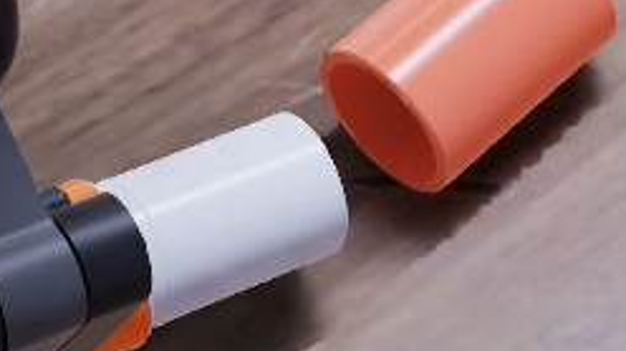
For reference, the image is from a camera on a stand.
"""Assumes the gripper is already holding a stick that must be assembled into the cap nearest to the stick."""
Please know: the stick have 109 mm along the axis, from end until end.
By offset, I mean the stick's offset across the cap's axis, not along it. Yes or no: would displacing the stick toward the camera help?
No
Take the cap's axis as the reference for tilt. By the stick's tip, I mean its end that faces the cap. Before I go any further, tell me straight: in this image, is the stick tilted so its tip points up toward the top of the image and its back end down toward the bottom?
No
